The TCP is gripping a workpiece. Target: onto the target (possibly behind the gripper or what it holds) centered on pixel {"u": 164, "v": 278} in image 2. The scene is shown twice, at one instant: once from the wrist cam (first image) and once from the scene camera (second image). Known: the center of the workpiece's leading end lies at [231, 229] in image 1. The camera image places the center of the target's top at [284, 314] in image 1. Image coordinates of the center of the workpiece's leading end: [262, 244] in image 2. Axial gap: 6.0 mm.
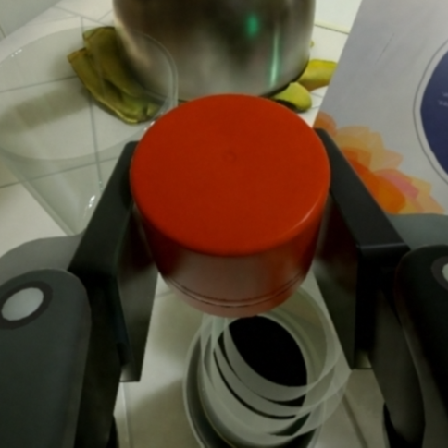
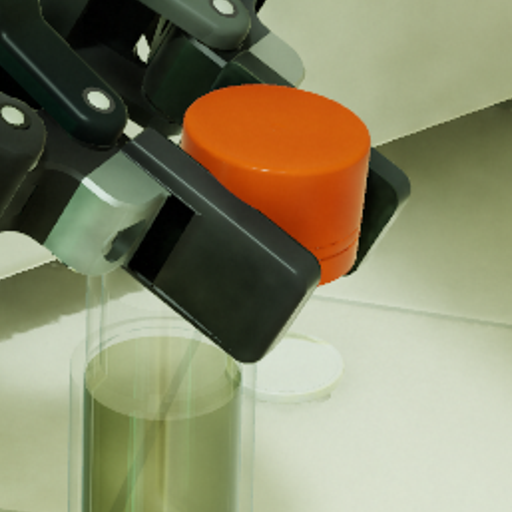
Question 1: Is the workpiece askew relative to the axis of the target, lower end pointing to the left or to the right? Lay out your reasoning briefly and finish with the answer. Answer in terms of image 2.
Lower end at [262, 244]
20 mm back along its center line: [276, 139]
If it were straight, that would be at [265, 140]
The difference has a component of 10.6 px to the right
At about 6.07 px/mm, that's 10.6 / 6.07 = 1.7 mm
Its back end leans asin(1.7 / 20) = 5° that way, so its lower end points to the left
Answer: left
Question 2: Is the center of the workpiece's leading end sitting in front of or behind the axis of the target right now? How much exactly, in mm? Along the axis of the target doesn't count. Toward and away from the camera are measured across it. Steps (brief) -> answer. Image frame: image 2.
Image 2: lower end at [262, 244], target at [164, 278]
Image 1: lower end at [231, 229], target at [284, 314]
Let g be the gap along the axis, d the offset away from image 2's camera, and s the offset to the right in image 2
s ≈ 16.1 mm
In image 2 it looks 5.9 mm out along the axis: 0.86 g + 0.51 d - 0.01 s = 5.9
In image 1 it looks 7.4 mm out along the axis: 0.29 g - 0.85 d + 0.44 s = 7.4
Solving: g = 6.0 mm, d = 1.7 mm
Answer: behind, 1.7 mm
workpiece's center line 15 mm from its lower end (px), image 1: [229, 184]
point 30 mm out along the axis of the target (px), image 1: [316, 246]
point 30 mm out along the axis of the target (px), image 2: [168, 121]
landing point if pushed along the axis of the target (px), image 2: [261, 275]
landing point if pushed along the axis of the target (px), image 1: [230, 242]
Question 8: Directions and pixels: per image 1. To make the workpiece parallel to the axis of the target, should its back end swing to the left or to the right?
right
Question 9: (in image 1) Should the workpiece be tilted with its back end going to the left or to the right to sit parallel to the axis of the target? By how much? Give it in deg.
right, 4°
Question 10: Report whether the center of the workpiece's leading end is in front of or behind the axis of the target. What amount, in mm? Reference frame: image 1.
behind, 9.9 mm
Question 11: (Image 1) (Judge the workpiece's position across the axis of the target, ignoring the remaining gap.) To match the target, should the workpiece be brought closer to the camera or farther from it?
Closer
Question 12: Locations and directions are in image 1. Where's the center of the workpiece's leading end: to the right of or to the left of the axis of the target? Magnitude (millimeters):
left, 12.9 mm
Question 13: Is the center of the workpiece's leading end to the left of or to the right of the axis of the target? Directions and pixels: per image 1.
left
